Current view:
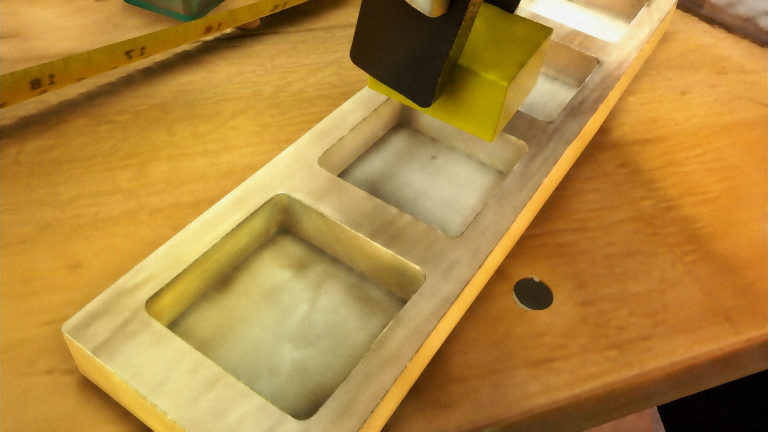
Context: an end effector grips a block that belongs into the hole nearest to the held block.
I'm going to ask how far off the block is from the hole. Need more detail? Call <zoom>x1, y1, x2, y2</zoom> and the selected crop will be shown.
<zoom>260, 0, 650, 390</zoom>
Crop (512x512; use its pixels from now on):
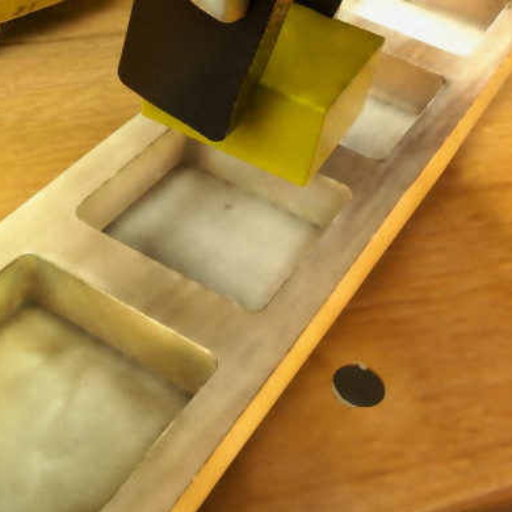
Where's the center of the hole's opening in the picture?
(218, 202)
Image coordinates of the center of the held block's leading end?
(254, 114)
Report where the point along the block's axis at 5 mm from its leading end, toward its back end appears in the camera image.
(260, 91)
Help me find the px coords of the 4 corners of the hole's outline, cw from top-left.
(67, 214), (186, 112), (358, 191), (258, 316)
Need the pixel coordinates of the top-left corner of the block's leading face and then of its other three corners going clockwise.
(139, 116), (212, 49), (362, 112), (304, 190)
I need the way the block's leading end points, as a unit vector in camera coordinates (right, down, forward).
[-0.12, 0.67, 0.73]
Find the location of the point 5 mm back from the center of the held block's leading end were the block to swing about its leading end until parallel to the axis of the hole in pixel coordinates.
(259, 90)
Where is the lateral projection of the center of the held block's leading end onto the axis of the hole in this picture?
(227, 154)
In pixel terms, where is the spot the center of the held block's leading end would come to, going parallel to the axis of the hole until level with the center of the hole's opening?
(244, 160)
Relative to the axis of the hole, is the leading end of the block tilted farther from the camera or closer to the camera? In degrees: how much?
Farther, 0.3°
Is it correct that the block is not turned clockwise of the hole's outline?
Yes
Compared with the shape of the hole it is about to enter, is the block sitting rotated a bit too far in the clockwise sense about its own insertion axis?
No
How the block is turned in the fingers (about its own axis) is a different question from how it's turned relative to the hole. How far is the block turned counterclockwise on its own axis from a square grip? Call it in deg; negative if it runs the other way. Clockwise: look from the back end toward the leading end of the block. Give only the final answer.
2.7
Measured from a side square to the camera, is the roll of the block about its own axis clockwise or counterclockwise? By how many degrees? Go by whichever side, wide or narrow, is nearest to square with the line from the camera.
Clockwise, 17.7°
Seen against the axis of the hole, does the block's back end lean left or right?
Right
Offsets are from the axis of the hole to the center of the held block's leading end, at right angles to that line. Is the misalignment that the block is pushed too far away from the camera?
Yes
